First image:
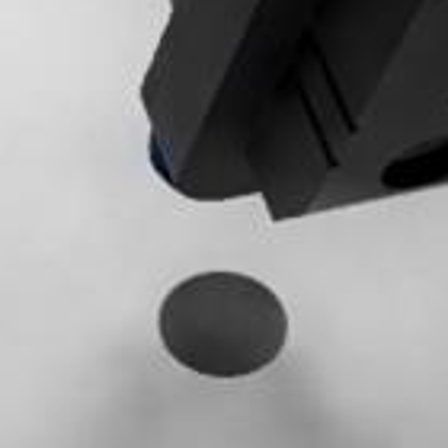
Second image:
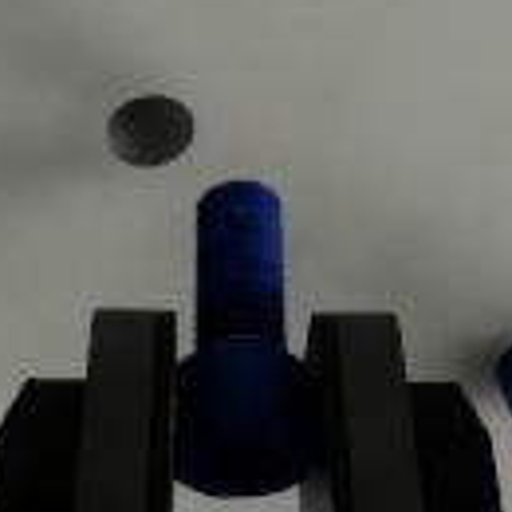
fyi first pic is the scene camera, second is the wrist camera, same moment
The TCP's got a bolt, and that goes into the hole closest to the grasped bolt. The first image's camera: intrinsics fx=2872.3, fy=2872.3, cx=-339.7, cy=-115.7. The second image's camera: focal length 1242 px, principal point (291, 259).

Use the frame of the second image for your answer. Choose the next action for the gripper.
Tilt the bolt's rear end 12.7° right and 4.2° towards the camera, pivoting on its leading end. Move the bolt 6.4 mm left and 2.7 mm towards the camera. Then slide it straight in.
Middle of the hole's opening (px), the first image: (222, 323)
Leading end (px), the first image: (205, 153)
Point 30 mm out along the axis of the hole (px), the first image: (229, 56)
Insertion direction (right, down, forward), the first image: [0.13, 0.69, 0.71]
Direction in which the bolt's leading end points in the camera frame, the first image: [-0.04, 0.56, 0.82]
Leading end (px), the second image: (238, 206)
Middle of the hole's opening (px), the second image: (149, 132)
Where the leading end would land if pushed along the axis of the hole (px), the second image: (215, 135)
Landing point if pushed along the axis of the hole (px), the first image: (203, 246)
